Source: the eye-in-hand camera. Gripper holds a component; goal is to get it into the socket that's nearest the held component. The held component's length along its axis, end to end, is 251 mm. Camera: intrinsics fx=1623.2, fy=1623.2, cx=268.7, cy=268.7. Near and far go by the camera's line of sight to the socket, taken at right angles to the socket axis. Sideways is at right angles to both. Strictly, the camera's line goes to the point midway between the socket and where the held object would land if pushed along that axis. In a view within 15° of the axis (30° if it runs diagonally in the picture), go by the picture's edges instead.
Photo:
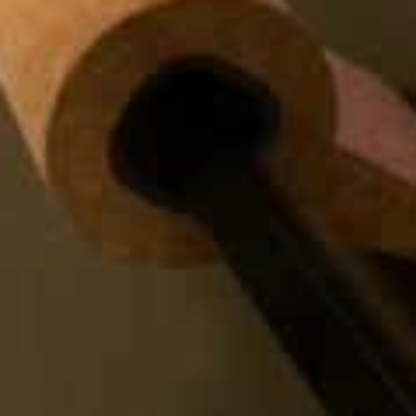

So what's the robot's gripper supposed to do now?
Tilt the component's back end 2 deg towards the camera, pivoting on its leading end. Shift the component 4 mm towards the camera. Then guide it straight in.
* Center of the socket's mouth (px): (195, 137)
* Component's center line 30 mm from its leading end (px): (354, 362)
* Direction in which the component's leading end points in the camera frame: [-0.36, -0.51, 0.78]
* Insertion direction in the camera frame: [-0.32, -0.50, 0.81]
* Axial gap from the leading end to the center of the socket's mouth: 3 mm
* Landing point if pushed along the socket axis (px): (212, 165)
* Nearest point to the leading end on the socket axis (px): (206, 153)
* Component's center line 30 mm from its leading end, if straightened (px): (338, 358)
